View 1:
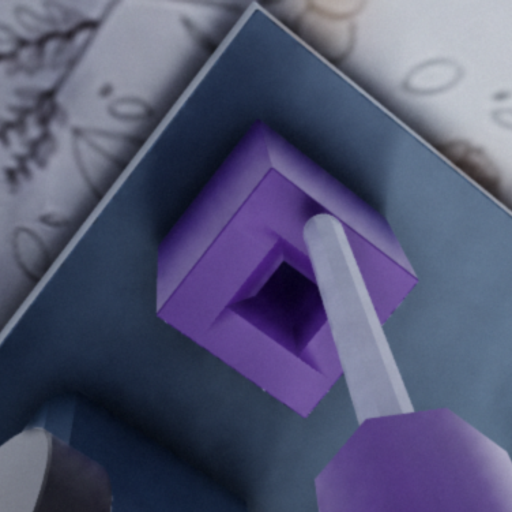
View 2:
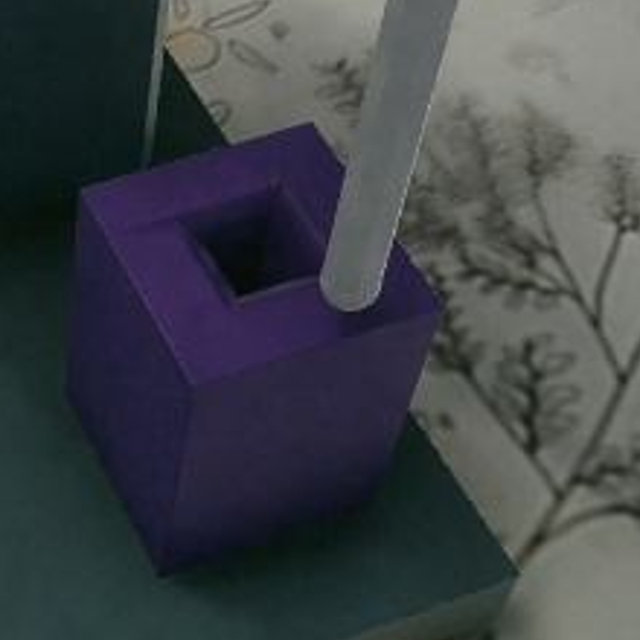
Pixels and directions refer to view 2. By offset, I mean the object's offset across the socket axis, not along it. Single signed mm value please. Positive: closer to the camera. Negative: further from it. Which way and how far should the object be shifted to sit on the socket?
-6.6

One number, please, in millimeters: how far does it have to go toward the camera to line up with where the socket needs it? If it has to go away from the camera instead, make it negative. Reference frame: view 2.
-6.6 mm

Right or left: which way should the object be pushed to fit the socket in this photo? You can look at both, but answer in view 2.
It should be pushed to the left.
